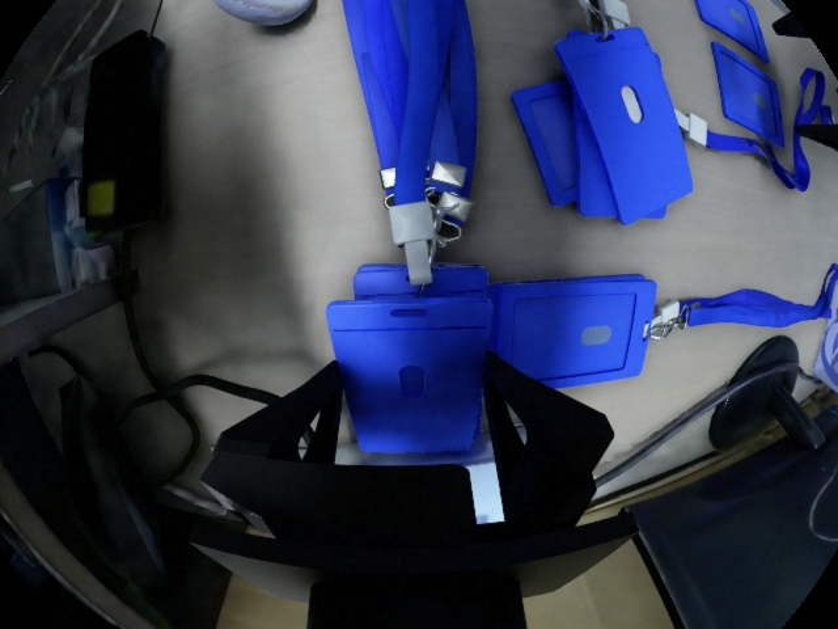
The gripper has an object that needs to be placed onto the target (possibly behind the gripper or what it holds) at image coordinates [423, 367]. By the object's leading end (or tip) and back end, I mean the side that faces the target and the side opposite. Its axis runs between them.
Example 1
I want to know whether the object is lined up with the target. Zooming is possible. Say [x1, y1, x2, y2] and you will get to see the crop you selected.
[250, 140, 620, 510]
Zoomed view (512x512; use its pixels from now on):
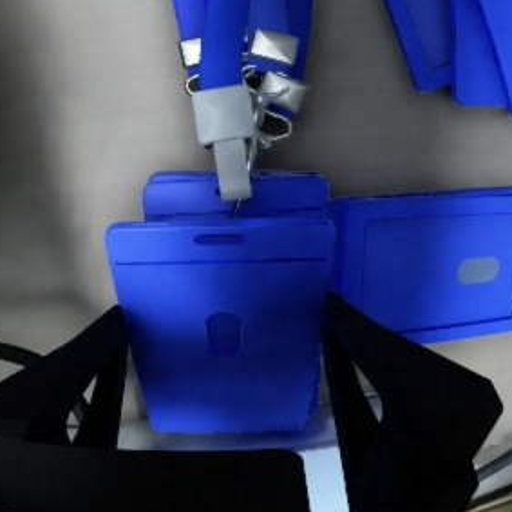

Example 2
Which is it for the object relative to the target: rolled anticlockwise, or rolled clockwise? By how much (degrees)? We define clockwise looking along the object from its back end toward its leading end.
1° clockwise

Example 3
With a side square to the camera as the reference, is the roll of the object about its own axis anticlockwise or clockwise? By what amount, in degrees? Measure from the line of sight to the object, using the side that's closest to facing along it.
2° anticlockwise

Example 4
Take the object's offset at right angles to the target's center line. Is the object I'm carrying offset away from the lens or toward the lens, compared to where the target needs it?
It's offset away from the lens.

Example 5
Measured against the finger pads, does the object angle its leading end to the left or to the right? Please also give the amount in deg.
Can't tell exactly from this view: probably between 13° left and 22° right. I'd look again from closer, or from another side.

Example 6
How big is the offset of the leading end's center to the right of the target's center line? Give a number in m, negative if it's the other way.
-0.006

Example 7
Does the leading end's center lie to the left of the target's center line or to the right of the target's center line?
left

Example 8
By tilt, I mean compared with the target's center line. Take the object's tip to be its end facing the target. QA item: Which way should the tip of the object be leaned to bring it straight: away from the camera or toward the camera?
The tip should be leaned 17° away from the camera.

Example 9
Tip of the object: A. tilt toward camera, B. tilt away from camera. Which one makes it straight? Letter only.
B
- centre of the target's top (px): [240, 315]
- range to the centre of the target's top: 18.5 cm
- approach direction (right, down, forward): [-0.02, -0.32, 0.95]
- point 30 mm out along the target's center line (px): [243, 355]
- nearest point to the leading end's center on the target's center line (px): [241, 339]
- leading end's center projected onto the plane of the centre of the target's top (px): [224, 321]
